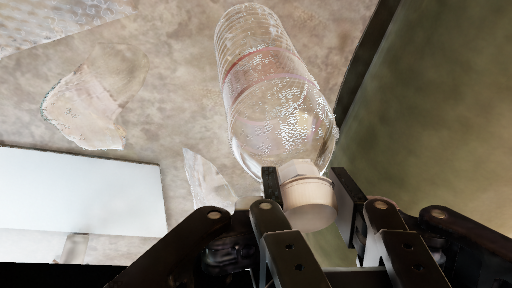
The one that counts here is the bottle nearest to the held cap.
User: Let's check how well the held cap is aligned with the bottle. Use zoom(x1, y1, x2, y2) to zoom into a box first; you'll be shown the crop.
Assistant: zoom(230, 100, 360, 230)
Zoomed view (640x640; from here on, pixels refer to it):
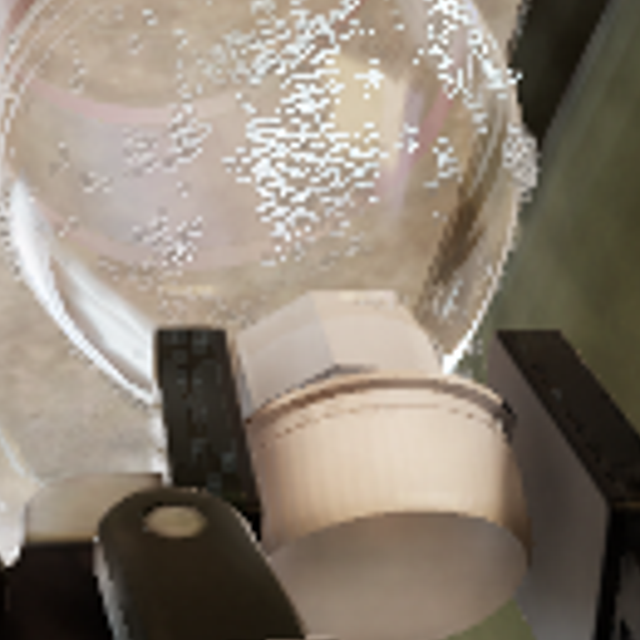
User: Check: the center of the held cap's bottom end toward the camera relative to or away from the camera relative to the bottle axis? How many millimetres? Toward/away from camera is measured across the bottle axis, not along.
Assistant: toward, 10.7 mm
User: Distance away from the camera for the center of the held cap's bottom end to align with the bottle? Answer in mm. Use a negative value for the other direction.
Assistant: +10.7
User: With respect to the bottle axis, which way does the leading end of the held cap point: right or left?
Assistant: right
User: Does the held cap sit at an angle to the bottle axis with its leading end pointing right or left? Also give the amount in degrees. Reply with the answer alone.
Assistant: right, 5°
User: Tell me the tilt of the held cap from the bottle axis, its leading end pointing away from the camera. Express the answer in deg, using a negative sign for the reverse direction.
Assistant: -6
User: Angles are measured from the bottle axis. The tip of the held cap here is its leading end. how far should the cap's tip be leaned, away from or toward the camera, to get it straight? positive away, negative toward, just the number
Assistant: +6°
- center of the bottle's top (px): [345, 443]
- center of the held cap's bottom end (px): [361, 460]
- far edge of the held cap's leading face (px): [388, 535]
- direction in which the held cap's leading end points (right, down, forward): [-0.09, -0.74, 0.66]
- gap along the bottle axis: 11.2 mm
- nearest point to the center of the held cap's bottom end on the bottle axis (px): [373, 526]
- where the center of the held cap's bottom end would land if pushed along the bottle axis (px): [333, 377]
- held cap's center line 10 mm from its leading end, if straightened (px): [389, 541]
